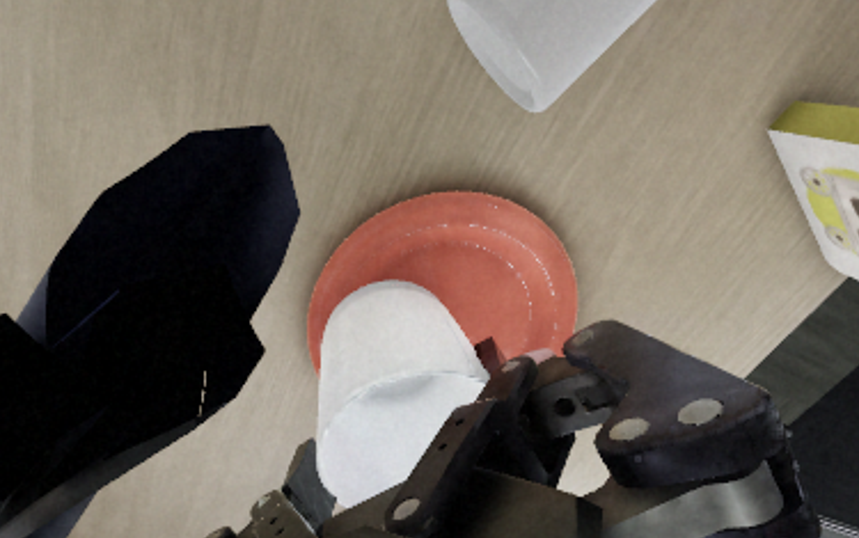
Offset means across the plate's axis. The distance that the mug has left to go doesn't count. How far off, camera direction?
11 mm too close to the camera.
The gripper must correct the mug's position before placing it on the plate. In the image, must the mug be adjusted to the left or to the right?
To the right
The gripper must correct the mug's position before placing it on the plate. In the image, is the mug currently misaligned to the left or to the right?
To the left
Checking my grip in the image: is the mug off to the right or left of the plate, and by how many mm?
Left, 27 mm
